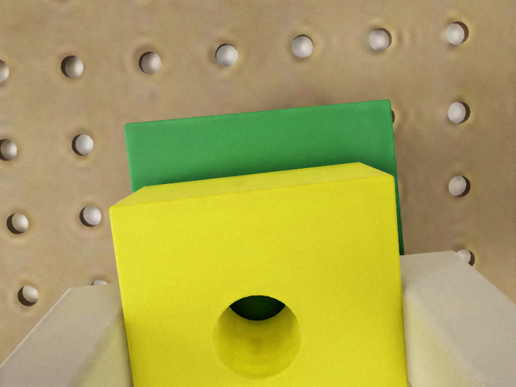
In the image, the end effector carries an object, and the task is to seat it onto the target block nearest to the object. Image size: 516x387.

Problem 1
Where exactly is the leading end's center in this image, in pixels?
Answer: (264, 287)

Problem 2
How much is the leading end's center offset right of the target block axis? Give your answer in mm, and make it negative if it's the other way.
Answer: -1.8

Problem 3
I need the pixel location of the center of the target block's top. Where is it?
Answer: (271, 246)

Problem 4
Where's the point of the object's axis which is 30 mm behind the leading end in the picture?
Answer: (266, 337)

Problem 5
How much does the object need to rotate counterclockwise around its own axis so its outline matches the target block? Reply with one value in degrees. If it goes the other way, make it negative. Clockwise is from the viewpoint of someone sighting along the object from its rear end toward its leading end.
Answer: -1

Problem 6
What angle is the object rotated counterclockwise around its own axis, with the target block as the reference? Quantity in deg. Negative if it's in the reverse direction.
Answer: 1

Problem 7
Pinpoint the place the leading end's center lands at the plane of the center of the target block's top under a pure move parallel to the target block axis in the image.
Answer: (263, 286)

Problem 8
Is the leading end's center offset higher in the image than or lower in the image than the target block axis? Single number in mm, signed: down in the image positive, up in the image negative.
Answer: 9.4

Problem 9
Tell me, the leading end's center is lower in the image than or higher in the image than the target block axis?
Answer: Lower

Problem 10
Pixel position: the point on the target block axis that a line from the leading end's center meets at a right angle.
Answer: (272, 247)

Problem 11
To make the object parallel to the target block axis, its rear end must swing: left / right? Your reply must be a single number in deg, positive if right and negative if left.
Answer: -1

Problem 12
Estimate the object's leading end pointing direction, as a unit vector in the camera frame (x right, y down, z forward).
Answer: [-0.01, -0.13, 0.99]

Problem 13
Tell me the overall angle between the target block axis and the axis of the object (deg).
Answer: 1°
